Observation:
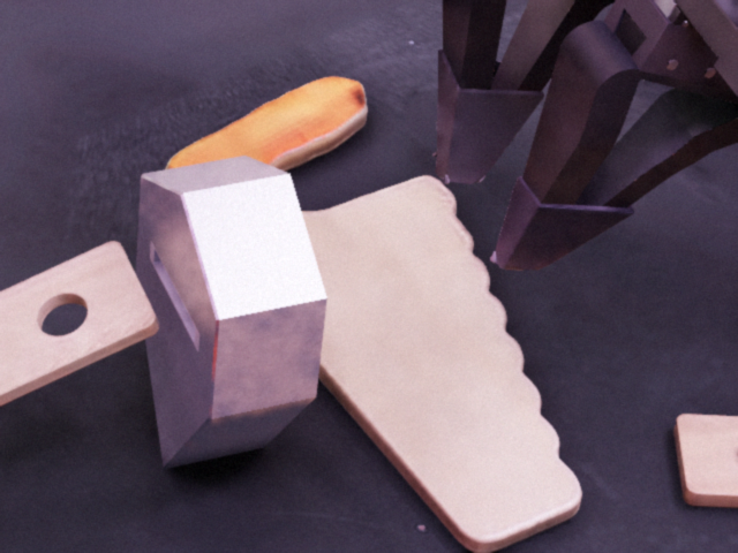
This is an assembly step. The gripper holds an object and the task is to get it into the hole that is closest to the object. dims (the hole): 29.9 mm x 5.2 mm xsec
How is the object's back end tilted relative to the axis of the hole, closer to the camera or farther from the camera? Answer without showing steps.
farther
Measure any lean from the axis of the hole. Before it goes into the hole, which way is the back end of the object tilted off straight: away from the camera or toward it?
The back end is tilted 14° away from the camera.
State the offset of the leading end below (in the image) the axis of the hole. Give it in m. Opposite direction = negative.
-0.0044
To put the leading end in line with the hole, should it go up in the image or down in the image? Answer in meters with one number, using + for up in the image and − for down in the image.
-0.0044
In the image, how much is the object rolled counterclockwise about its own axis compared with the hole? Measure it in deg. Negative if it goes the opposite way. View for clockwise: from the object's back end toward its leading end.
-5
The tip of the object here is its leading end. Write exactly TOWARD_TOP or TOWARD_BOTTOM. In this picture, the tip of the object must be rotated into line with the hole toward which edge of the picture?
TOWARD_BOTTOM
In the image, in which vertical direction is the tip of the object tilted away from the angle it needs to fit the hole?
Up
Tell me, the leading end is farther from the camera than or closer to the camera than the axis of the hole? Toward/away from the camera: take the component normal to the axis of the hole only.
farther
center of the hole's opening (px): (174, 295)
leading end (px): (140, 283)
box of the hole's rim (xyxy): [153, 248, 195, 343]
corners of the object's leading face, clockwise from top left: (118, 237), (158, 319), (163, 330), (122, 248)
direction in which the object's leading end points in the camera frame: [0.90, -0.42, 0.10]
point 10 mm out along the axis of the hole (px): (134, 303)
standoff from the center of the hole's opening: 0.0060 m
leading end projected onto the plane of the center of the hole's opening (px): (164, 279)
